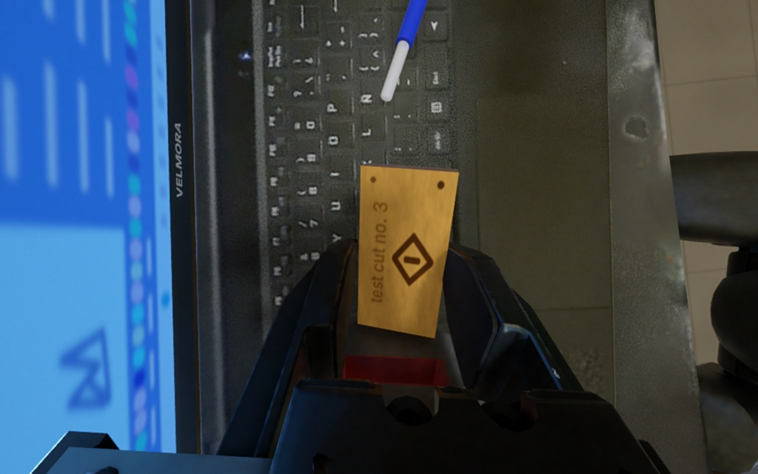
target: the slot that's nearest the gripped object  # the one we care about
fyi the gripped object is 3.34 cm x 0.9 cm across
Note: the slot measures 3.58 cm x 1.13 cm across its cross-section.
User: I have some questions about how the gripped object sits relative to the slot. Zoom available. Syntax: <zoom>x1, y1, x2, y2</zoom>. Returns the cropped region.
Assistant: <zoom>160, 30, 530, 400</zoom>
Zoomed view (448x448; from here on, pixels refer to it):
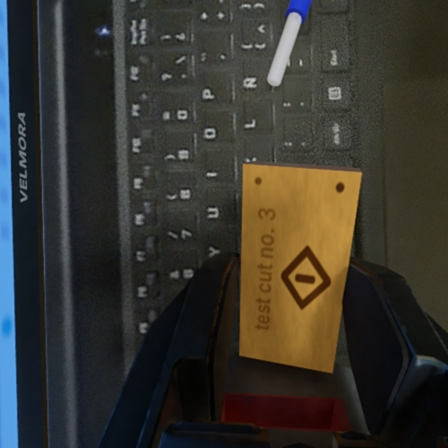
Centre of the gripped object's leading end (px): (286, 356)
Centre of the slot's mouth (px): (280, 411)
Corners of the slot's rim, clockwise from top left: (225, 394), (335, 400), (342, 430), (220, 424)
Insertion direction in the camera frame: [-0.06, 0.93, 0.35]
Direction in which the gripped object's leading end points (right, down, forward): [-0.04, 0.93, 0.37]
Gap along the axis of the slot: 3.3 mm
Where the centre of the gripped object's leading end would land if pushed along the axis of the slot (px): (285, 363)
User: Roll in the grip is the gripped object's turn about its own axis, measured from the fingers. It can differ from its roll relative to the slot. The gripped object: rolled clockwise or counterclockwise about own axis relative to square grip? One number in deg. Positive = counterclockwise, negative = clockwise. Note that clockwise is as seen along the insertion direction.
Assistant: -11
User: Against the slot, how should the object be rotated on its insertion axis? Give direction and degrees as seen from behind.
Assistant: Anticlockwise 11°
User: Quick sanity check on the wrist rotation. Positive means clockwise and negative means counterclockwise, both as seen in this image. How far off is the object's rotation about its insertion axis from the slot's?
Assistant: 11°
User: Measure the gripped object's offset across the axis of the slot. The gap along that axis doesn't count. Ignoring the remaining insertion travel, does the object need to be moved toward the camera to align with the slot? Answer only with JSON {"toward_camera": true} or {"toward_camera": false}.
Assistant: {"toward_camera": true}
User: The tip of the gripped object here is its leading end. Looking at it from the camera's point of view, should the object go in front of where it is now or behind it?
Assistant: front
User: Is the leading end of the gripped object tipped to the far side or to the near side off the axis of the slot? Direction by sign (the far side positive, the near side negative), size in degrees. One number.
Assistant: 1
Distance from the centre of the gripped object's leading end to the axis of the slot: 22.0 mm
